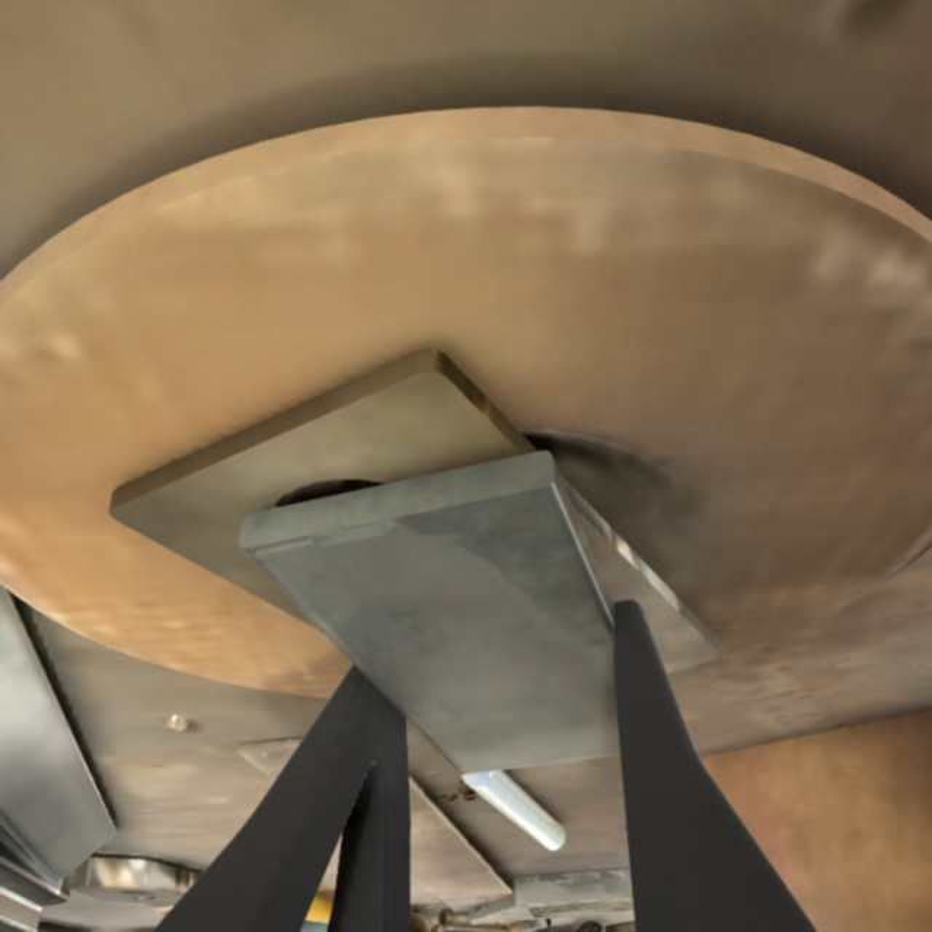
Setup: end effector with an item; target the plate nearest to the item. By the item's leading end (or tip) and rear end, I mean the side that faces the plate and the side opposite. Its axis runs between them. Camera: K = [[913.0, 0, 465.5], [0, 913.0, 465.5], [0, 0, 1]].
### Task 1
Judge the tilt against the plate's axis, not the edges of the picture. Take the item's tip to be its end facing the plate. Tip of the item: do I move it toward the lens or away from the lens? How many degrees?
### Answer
Toward the lens, 6°

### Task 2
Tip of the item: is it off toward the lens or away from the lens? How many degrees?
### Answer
Away from the lens, 6°

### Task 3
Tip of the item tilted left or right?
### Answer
Right

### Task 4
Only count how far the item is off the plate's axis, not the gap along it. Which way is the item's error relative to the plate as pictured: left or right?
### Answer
Right

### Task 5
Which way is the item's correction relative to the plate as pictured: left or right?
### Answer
Left

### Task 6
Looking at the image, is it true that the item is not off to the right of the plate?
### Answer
No

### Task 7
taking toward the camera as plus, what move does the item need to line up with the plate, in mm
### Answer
-3.4 mm
